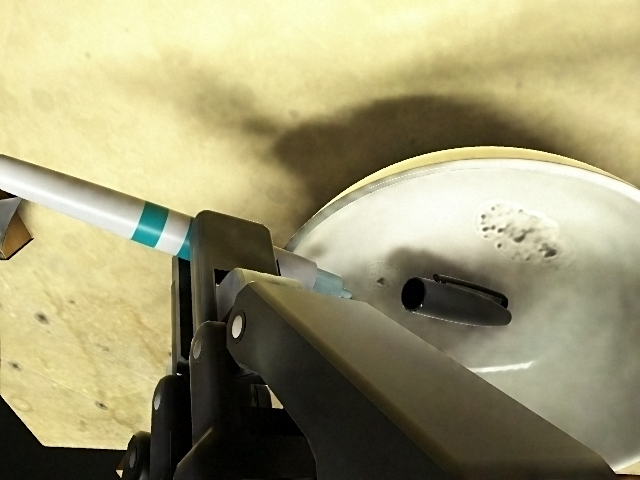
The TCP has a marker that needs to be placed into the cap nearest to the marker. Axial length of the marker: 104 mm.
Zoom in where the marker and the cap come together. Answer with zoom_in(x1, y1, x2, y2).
zoom_in(230, 180, 450, 400)
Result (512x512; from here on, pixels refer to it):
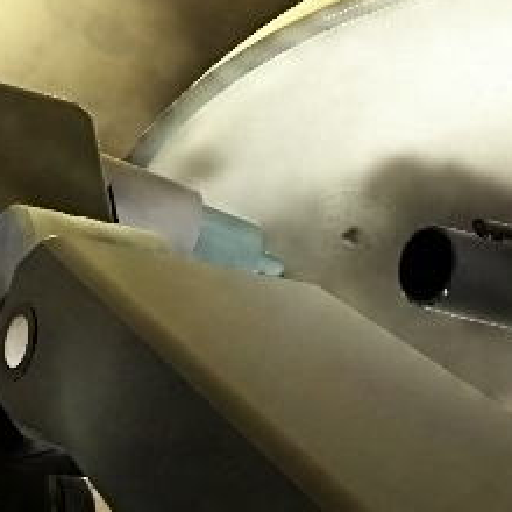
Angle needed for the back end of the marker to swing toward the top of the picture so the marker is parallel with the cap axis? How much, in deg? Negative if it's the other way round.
-5
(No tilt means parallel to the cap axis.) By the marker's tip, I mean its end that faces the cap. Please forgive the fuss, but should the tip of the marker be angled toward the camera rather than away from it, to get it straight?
No
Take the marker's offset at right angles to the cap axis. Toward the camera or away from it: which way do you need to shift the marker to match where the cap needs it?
Toward
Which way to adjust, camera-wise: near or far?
Near.
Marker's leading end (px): (282, 268)
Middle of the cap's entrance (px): (425, 264)
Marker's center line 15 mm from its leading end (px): (189, 236)
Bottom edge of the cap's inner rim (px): (417, 300)
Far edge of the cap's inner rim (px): (401, 259)
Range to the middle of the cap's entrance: 17.1 cm
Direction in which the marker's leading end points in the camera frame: [0.85, 0.33, 0.41]
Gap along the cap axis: 23.3 mm
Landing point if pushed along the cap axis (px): (406, 297)
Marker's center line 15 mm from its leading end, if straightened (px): (191, 247)
